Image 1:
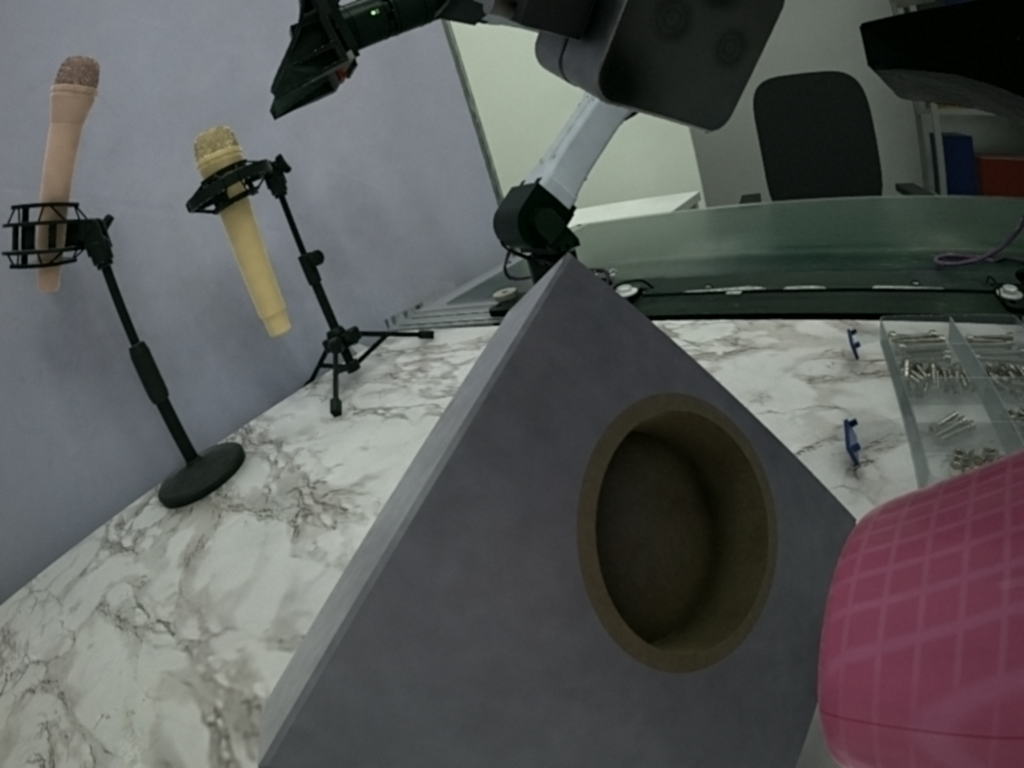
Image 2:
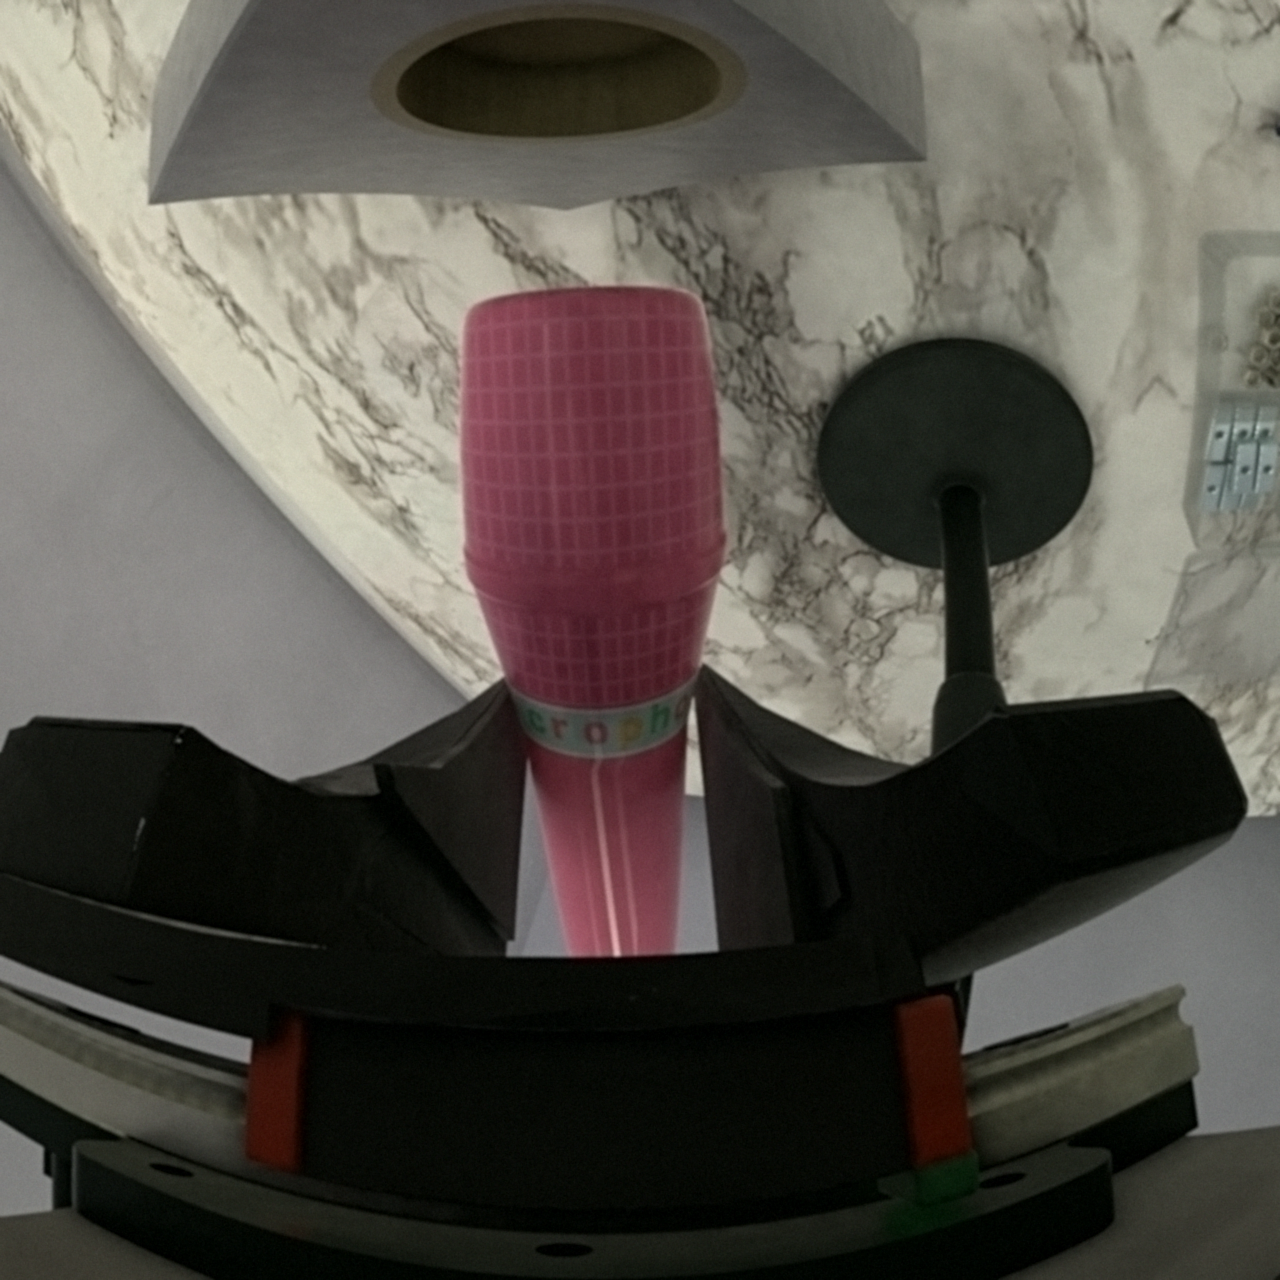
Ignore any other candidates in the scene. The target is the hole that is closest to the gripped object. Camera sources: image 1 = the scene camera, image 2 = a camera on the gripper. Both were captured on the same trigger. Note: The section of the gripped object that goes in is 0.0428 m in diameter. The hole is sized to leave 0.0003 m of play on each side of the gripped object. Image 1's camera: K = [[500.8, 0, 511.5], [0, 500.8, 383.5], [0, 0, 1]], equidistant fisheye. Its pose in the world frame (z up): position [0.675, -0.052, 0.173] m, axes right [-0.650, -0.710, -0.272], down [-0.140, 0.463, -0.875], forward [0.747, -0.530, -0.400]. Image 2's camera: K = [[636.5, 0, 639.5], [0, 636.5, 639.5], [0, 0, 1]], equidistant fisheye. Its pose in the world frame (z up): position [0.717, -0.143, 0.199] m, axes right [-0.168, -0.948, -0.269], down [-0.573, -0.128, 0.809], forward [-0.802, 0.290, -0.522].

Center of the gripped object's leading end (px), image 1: (871, 638)
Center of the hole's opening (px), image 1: (696, 530)
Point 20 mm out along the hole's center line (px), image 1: (791, 515)
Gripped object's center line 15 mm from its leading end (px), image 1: (965, 634)
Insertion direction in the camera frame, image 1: [-0.43, 0.31, 0.85]
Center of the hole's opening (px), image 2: (559, 89)
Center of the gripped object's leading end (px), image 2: (583, 293)
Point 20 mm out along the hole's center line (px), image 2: (560, 219)
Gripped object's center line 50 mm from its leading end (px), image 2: (596, 570)
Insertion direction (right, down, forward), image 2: [-0.01, -0.90, -0.44]
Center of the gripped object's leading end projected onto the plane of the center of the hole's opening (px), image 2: (580, 136)
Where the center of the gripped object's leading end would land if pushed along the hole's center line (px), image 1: (730, 636)
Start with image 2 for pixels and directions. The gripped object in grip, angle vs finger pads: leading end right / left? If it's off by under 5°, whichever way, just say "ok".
ok
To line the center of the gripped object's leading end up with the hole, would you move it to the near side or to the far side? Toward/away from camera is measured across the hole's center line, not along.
Near side
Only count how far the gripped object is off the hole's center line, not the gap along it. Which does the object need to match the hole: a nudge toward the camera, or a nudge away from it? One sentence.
It needs a nudge toward the camera.
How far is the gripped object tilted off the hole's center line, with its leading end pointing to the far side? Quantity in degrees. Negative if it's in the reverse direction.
-1
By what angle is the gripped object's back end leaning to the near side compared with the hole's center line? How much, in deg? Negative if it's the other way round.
-1
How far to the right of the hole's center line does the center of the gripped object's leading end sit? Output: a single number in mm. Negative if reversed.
3
